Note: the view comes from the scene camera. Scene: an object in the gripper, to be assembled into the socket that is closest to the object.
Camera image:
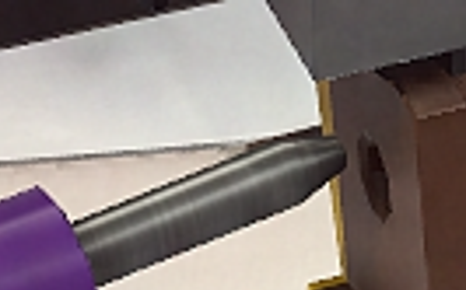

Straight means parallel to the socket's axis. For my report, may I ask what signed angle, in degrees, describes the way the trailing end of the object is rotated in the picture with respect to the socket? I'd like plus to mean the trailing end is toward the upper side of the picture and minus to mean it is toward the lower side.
-8°
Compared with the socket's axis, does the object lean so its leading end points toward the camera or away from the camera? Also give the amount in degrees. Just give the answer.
1 degree away
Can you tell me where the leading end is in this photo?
(340, 150)
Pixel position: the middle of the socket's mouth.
(374, 176)
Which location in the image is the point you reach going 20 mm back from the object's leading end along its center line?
(160, 224)
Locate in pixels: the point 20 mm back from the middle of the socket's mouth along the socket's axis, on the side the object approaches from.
(186, 222)
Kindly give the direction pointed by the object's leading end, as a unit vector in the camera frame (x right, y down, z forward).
[0.87, -0.39, 0.29]
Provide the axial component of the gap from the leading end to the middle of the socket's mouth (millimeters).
2.6
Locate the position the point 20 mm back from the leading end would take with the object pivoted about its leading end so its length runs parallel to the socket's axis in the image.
(150, 196)
